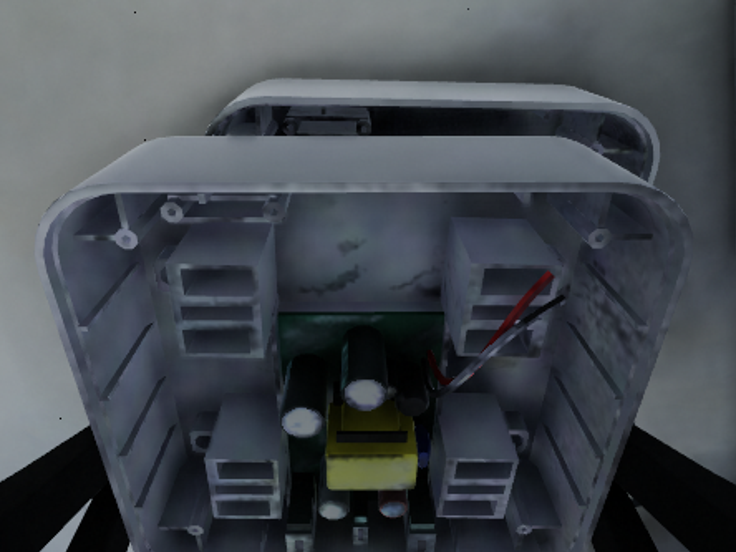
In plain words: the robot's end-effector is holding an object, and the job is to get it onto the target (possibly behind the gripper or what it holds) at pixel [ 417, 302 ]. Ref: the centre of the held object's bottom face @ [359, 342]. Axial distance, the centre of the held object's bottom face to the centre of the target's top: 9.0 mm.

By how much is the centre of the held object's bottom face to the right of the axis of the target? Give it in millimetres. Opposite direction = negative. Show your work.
Leading end at [359, 342], target at [417, 302]
Gap along the axis ≈ 9.0 mm
Pushed straight on, it lands at [358, 317]
Its miss has a component of 60.9 px left
Scale that way ≈ 4.23 px/mm
Offset = 60.9 / 4.23 = 14.4 mm
=> -14.4
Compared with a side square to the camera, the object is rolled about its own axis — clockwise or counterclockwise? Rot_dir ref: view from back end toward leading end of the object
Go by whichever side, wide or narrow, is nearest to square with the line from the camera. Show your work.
Across its leading end, its midline runs from [149, 343] to [569, 342]
Square to the camera, that would run from [150, 347] to [570, 338]
So it's rolled about 2° clockwise
=> Clockwise
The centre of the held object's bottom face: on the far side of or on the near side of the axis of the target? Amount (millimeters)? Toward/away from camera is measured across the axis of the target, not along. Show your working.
Leading end at [359, 342], target at [417, 302]
Gap along the axis ≈ 9.0 mm
Pushed straight on, it lands at [358, 317]
Its miss has a component of 7.6 px to the far side
Scale that way ≈ 3.46 px/mm
Offset = 7.6 / 3.46 = 2.2 mm
=> Far side, 2.2 mm
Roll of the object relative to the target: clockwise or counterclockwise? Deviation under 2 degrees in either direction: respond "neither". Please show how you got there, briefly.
Across its leading end, its midline runs from [149, 343] to [569, 342]
Matched to the target, that would run from [148, 339] to [568, 346]
So it's rolled about 1° counterclockwise
=> neither
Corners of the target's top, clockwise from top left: [190, 91], [682, 102], [571, 445], [233, 442]
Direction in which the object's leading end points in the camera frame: [0.00, -0.43, 0.90]
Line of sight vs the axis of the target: 36 degrees
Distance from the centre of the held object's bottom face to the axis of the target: 14.5 mm
